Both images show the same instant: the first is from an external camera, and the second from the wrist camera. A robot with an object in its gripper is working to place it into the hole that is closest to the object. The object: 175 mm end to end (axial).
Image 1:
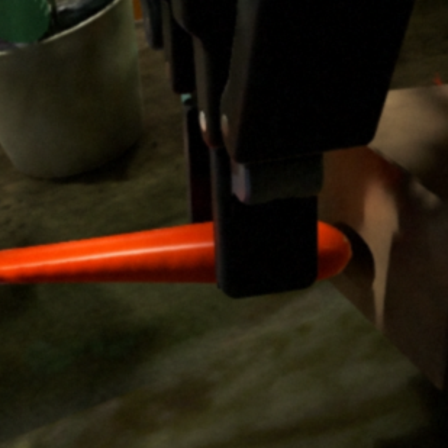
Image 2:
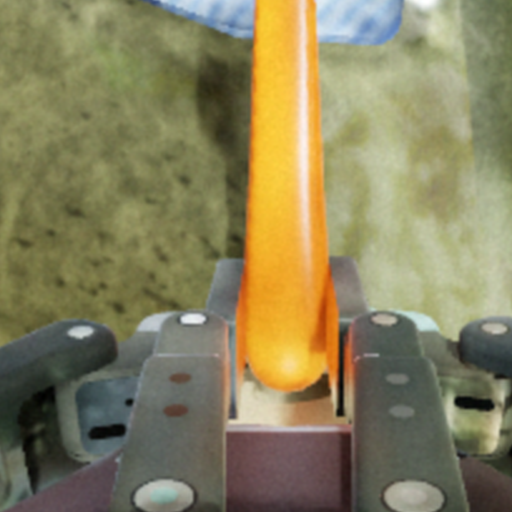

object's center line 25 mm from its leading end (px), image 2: [285, 298]
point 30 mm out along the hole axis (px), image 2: [280, 279]
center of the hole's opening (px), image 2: [295, 387]
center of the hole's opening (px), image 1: [351, 254]
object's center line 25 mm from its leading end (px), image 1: [245, 252]

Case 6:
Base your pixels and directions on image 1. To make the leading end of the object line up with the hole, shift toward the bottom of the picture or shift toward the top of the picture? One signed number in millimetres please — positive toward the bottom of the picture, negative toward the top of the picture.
2.0

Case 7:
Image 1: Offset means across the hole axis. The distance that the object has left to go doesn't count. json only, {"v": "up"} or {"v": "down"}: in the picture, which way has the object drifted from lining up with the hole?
{"v": "up"}

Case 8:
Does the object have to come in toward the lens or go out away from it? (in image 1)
out

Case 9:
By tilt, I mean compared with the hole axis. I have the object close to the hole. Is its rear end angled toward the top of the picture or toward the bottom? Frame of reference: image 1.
Top
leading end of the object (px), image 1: [348, 246]
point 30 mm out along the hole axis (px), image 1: [233, 270]
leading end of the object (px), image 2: [288, 389]
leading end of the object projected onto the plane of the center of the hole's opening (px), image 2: [289, 395]

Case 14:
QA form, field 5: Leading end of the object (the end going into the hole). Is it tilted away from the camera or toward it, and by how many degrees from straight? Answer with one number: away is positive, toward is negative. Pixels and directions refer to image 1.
-4°

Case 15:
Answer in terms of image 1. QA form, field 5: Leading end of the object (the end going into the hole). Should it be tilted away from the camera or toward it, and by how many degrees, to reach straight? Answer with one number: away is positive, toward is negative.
4°
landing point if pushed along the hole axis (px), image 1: [356, 245]

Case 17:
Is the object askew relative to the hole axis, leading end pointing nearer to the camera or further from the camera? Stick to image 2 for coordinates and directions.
further

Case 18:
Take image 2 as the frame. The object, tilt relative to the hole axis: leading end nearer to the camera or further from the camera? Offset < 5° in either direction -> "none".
none

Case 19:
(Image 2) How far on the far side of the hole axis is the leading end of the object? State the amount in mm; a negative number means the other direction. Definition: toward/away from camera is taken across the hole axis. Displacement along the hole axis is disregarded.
-3.1

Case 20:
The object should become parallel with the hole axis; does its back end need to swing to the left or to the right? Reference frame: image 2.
left
